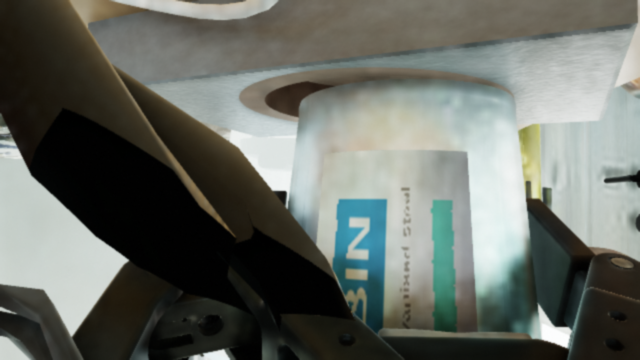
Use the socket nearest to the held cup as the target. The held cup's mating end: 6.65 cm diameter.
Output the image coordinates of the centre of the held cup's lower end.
(403, 107)

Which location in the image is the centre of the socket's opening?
(372, 105)

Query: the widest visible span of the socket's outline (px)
221 px

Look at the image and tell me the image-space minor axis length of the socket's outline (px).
48 px

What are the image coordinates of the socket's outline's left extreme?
(267, 105)

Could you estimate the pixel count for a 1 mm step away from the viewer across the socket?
0.7

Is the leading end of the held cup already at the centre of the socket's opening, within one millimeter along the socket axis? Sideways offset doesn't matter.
yes

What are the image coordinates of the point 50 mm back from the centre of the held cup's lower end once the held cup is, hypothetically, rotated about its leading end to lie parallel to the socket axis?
(401, 270)

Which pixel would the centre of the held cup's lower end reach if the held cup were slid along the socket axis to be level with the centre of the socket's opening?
(403, 104)

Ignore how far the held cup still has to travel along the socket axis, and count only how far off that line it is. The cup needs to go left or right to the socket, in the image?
Left

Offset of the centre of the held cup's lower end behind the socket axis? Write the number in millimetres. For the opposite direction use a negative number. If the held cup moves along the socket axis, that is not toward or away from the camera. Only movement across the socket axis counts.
-0.9

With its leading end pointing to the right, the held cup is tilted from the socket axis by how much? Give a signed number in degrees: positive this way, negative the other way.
0

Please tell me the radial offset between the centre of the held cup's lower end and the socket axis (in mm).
9.6 mm
